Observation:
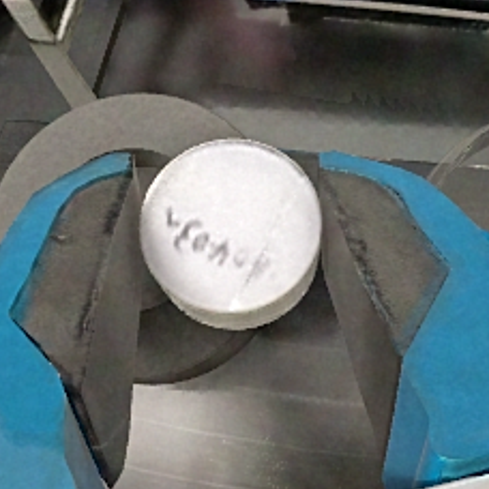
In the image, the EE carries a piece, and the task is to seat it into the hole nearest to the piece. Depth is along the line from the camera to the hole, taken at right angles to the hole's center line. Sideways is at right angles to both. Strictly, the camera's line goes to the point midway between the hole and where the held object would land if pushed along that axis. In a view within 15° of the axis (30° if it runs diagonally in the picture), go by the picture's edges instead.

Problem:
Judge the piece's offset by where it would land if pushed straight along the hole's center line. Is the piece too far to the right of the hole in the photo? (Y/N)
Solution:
Y
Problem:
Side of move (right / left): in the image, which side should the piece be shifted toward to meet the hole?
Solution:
Left
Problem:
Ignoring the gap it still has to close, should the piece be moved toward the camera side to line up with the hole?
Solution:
No
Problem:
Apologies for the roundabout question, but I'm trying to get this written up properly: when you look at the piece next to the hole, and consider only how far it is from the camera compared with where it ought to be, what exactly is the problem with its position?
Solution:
It's too close to the camera
